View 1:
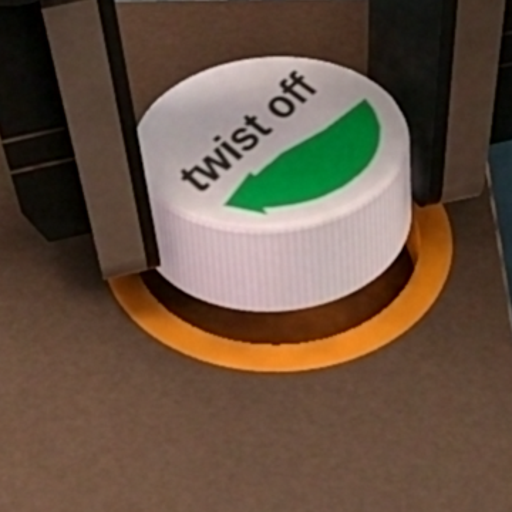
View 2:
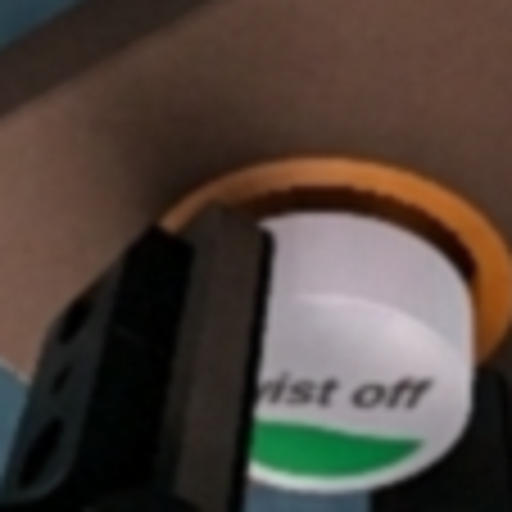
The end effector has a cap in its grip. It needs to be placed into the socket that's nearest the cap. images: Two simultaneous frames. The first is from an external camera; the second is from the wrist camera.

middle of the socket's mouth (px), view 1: (275, 234)
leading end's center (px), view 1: (273, 214)
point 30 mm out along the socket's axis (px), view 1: (272, 33)
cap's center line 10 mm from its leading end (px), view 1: (269, 150)
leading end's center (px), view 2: (327, 319)
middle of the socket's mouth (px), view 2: (329, 296)
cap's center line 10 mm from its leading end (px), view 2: (323, 387)
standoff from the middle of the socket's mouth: 3.5 mm
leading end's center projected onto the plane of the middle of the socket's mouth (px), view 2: (328, 295)
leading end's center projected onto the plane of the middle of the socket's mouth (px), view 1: (274, 234)

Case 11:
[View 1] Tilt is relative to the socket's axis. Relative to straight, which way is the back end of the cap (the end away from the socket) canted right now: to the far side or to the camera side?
Far side

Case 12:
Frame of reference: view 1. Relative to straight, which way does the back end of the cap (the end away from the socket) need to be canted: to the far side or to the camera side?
Camera side

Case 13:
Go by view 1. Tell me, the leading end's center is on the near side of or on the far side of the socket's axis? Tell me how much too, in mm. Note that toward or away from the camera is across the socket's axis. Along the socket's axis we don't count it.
0.0 mm

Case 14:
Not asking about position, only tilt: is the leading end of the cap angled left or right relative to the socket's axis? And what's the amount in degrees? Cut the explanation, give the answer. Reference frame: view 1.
right, 2°

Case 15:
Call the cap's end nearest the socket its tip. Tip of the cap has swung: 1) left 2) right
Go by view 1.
2

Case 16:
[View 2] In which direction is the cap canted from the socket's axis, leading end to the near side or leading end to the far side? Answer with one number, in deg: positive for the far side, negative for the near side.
3

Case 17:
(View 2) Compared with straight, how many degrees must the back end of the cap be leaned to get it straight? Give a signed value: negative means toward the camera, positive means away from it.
+3°
